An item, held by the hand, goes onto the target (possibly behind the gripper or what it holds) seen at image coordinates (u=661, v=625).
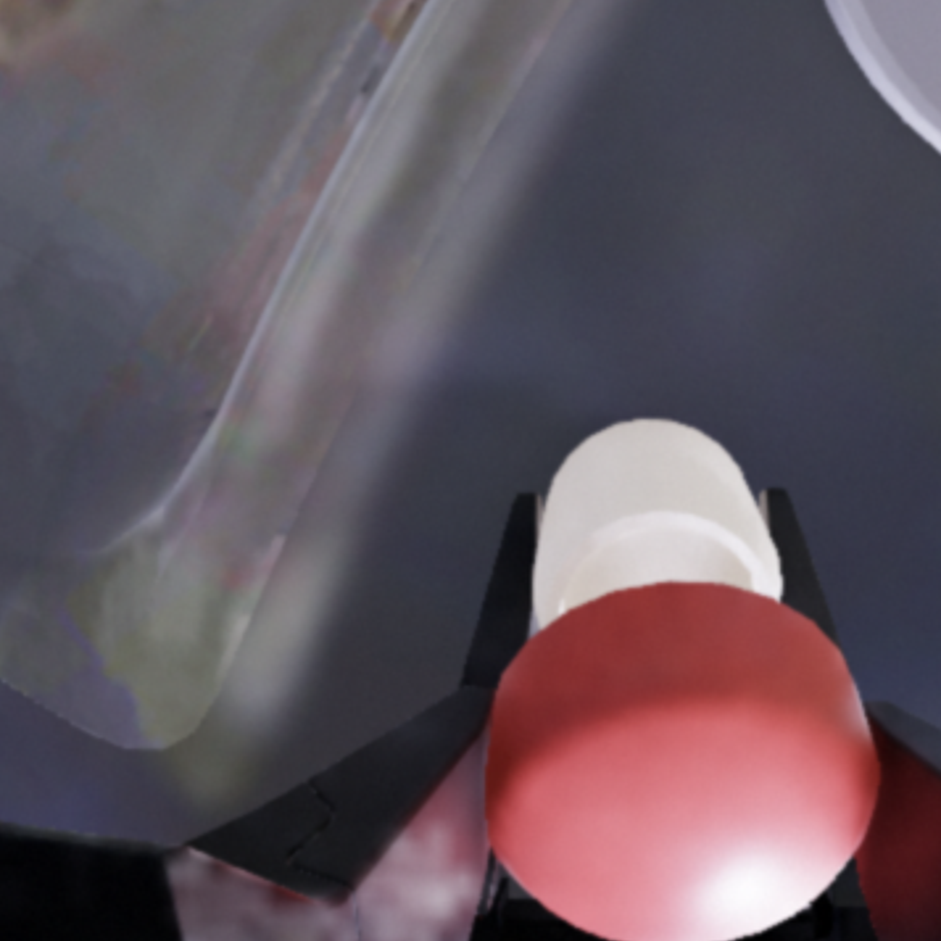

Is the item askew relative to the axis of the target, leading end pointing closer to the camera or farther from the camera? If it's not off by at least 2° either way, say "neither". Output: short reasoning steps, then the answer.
If it were straight, the item would be seen about 28° from end-on
It's seen about 42° from end-on
Its rear end leans 42 - 28 = 14° farther from the camera, so its leading end points closer to the camera
Answer: Closer
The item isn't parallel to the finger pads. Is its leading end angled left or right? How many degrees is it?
Left, 1°
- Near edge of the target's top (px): [648, 511]
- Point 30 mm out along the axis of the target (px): [671, 718]
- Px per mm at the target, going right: 6.9
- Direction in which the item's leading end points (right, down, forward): [0.02, -0.56, 0.83]
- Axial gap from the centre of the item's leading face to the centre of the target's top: 34.3 mm
